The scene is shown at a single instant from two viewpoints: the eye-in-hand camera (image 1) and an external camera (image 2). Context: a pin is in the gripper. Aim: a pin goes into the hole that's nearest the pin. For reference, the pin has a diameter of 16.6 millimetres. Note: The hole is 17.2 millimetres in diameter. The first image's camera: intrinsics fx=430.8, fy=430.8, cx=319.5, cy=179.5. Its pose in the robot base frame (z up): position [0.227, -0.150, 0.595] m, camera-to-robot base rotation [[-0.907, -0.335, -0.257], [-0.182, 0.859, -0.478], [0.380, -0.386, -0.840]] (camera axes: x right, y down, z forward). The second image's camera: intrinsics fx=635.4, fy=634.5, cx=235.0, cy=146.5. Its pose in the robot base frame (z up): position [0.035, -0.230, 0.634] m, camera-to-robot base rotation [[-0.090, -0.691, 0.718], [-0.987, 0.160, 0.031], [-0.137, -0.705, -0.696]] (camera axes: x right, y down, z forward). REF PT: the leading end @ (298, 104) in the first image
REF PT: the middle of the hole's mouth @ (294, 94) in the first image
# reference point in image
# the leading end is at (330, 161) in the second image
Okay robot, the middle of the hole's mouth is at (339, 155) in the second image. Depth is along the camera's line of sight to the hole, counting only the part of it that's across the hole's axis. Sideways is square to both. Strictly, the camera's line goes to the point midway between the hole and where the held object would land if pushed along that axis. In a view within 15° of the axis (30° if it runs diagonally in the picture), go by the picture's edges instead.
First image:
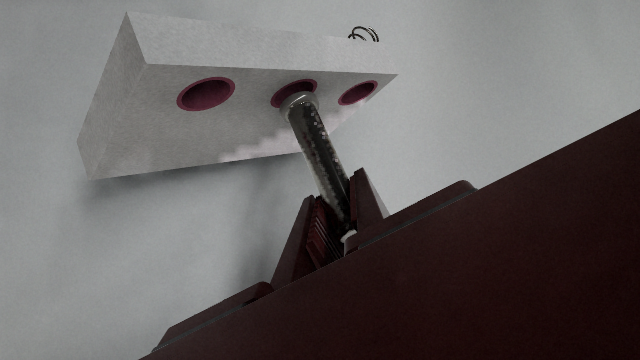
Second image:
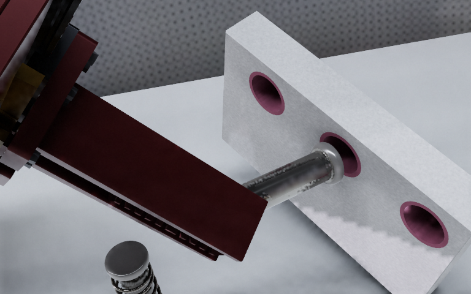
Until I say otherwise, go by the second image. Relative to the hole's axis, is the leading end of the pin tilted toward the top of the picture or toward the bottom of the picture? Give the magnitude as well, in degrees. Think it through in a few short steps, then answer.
Leading end at (330, 161)
30 mm back along its center line: (266, 191)
If it were straight, that would be at (274, 208)
The difference has a component of 18.0 px toward the top of the picture
At about 2.81 px/mm, that's 18.0 / 2.81 = 6.4 mm
Its back end leans asin(6.4 / 30) = 12° that way, so its leading end points toward the bottom of the picture
Answer: 12° down
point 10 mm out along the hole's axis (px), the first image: (303, 115)
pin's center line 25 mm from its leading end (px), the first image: (319, 154)
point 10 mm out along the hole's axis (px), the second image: (322, 169)
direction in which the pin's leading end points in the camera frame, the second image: [0.83, -0.34, 0.45]
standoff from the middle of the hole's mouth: 5.0 mm
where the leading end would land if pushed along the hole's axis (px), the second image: (339, 154)
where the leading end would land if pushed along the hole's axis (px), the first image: (293, 94)

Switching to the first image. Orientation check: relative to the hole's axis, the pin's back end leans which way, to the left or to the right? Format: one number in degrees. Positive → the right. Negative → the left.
-1
